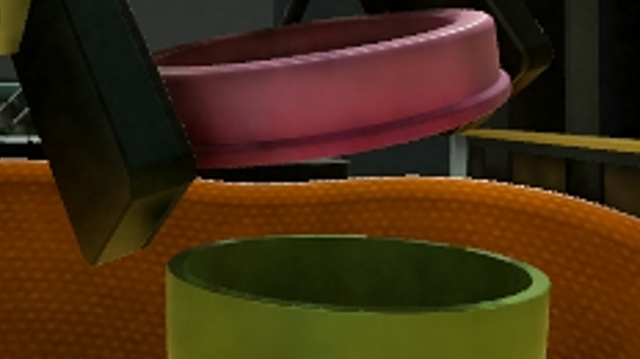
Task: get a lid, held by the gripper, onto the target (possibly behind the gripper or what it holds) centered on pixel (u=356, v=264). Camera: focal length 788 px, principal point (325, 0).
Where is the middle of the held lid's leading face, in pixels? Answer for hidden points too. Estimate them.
(314, 110)

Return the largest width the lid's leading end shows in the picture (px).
398

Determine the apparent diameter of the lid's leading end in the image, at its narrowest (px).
79

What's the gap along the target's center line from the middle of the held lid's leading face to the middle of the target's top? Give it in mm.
18.0 mm

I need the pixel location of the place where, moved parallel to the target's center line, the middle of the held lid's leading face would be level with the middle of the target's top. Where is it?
(308, 258)

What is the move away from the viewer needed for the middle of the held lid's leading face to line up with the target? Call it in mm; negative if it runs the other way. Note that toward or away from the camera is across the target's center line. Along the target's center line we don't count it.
-2.5

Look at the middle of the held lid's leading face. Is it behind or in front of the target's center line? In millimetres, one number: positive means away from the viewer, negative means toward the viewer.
2.5

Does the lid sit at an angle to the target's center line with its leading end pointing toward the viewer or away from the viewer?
Away

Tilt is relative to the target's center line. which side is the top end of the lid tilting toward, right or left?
left

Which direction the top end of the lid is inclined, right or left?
It is inclined to the left.

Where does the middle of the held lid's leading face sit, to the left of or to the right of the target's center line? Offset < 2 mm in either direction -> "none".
Left

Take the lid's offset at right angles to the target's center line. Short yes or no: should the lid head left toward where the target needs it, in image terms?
No
